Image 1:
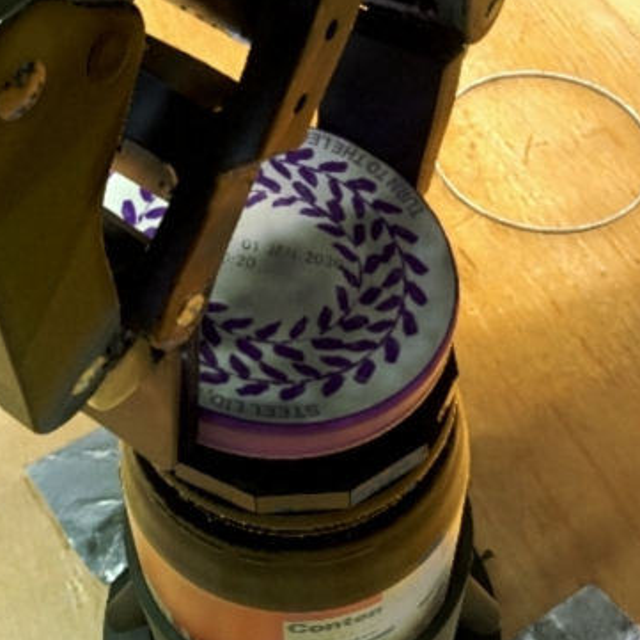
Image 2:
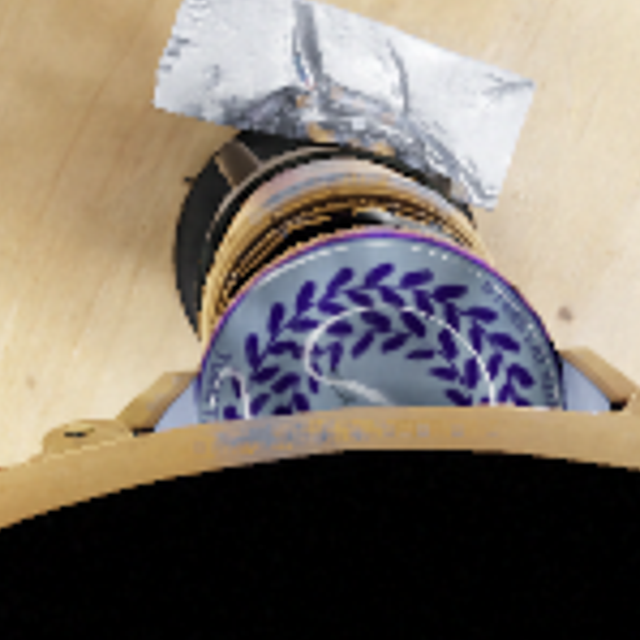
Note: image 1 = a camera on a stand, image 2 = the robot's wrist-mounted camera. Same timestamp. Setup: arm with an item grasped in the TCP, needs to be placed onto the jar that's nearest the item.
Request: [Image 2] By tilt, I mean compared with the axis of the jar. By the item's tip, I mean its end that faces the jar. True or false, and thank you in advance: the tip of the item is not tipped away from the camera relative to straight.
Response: False

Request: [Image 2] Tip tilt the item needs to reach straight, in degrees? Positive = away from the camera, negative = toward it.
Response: -10°

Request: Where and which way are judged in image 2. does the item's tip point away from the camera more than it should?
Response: yes

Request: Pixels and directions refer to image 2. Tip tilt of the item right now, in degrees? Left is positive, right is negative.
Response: -3°

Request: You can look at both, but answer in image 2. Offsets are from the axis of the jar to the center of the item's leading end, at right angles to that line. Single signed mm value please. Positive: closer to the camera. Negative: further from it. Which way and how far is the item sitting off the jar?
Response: -4.7
